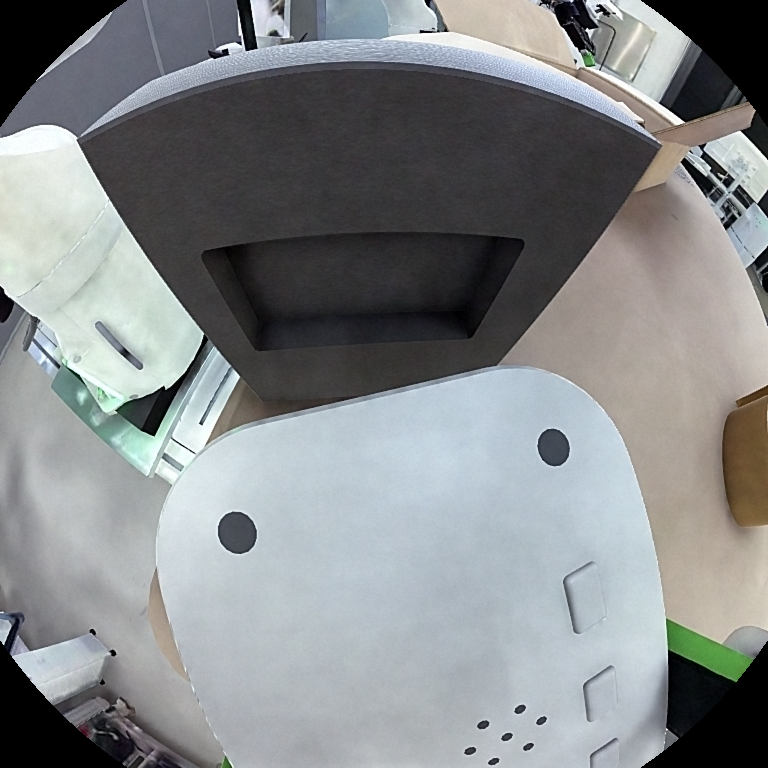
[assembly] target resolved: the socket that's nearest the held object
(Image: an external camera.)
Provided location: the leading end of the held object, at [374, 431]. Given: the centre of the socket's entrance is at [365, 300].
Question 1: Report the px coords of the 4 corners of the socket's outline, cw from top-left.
[197, 251], [528, 239], [471, 339], [255, 351]

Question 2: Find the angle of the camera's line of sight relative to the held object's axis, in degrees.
75.4 degrees

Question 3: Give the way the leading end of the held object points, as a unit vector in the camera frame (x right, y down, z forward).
[-0.26, -0.89, 0.38]

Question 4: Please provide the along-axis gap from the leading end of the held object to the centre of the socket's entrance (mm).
35.1 mm

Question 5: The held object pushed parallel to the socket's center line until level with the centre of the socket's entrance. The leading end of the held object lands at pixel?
[363, 290]

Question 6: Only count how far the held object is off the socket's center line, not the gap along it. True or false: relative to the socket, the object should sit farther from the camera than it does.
True

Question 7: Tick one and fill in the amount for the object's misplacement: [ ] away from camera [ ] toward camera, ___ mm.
Toward camera, 4.1 mm

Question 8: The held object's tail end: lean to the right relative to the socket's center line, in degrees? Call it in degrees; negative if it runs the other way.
9.6

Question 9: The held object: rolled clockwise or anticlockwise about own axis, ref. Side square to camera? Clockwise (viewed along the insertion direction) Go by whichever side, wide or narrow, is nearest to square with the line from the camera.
clockwise

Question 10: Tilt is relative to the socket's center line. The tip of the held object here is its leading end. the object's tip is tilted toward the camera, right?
no

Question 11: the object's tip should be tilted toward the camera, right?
yes
